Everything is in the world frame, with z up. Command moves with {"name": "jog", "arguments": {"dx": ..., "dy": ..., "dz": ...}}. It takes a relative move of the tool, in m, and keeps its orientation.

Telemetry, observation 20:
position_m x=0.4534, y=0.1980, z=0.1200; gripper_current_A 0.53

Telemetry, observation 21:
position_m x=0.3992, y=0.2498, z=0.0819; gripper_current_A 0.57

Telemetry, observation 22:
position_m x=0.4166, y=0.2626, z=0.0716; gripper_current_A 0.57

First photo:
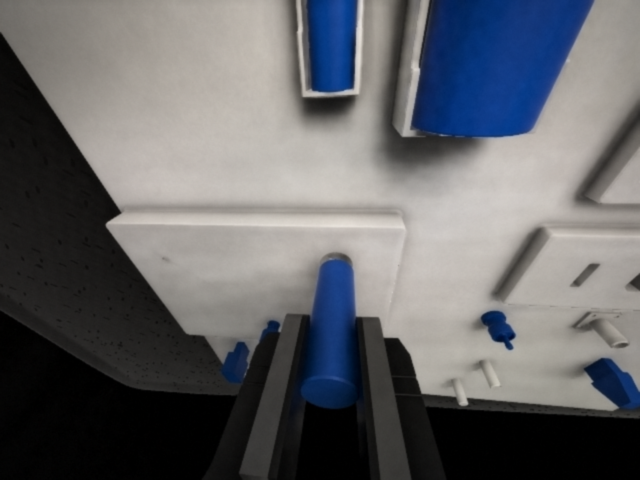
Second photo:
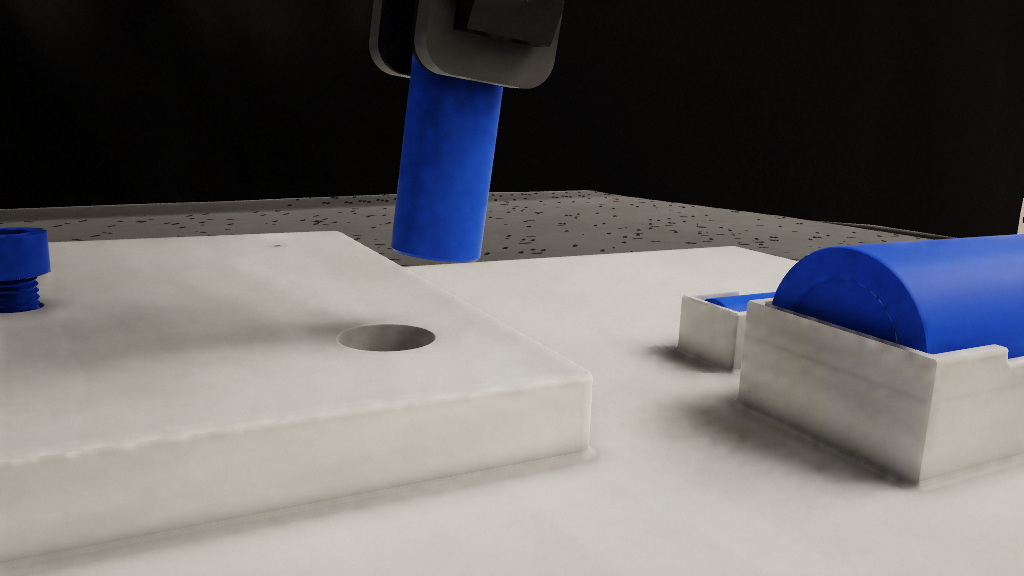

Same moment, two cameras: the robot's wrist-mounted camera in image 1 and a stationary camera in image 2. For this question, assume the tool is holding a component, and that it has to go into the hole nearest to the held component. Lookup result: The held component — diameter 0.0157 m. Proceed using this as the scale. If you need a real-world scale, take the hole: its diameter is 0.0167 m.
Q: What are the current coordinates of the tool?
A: x=0.4166, y=0.2626, z=0.0716

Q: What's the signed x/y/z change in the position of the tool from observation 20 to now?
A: x=-0.0368, y=0.0646, z=-0.0484

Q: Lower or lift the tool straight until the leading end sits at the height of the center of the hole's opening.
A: {"name": "jog", "arguments": {"dx": 0.0000, "dy": 0.0000, "dz": -0.0143}}

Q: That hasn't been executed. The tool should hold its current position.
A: {"name": "jog", "arguments": {"dx": 0.0000, "dy": 0.0000, "dz": 0.0000}}

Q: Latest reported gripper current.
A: 0.57 A
